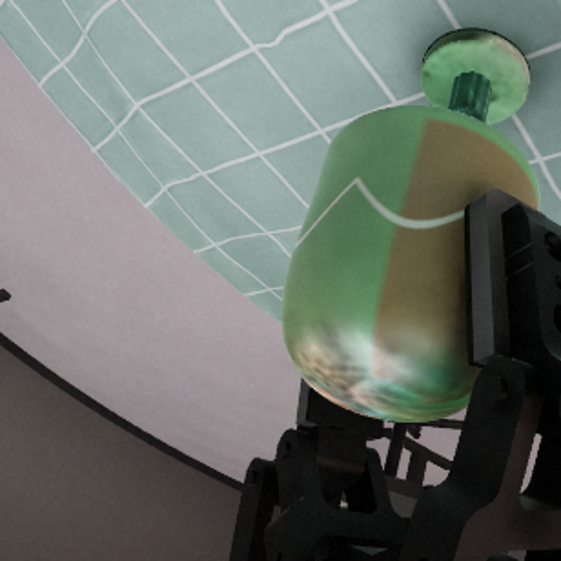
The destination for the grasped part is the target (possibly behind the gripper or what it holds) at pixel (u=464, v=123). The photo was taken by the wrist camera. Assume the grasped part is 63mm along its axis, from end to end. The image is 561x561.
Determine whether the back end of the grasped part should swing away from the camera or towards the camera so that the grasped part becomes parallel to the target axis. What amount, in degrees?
3° away

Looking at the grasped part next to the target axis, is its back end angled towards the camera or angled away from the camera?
towards
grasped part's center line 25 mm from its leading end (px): (411, 262)
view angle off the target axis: 42°
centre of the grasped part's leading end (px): (429, 192)

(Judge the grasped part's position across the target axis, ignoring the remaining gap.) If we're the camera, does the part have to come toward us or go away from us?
away from us

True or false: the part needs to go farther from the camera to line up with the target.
True
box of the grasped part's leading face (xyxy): [324, 103, 539, 262]
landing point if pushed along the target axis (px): (449, 111)
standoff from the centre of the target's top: 35 mm
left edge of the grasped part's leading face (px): (323, 166)
